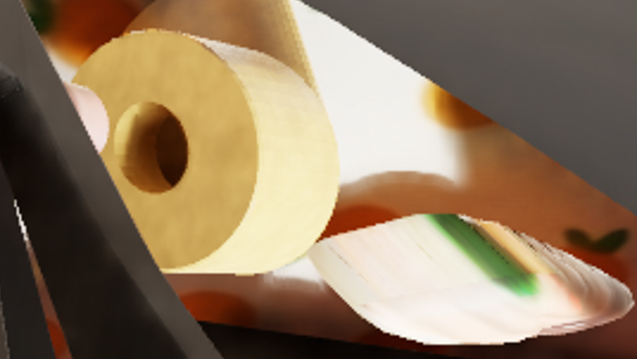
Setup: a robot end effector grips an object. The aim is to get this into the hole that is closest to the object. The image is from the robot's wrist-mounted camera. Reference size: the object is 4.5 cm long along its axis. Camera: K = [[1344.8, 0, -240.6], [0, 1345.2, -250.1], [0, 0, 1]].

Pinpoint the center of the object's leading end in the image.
(78, 124)
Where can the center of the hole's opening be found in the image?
(150, 147)
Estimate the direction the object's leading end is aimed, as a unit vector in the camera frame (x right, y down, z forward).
[0.72, 0.32, 0.61]
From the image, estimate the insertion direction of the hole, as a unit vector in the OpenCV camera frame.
[0.73, 0.26, 0.64]
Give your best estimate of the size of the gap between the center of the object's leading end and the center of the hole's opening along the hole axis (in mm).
20.1 mm
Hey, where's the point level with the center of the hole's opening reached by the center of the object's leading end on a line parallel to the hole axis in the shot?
(168, 137)
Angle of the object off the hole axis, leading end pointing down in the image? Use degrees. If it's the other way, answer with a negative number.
4
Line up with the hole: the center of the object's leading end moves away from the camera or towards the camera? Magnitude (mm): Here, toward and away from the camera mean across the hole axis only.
Away, 2.5 mm
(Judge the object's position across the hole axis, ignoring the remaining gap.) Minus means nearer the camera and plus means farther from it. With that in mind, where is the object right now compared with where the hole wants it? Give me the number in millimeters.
-2.5 mm
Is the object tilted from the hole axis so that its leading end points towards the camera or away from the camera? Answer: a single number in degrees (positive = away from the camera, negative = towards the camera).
-1
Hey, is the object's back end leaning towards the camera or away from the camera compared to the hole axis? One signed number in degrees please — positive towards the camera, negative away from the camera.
-1
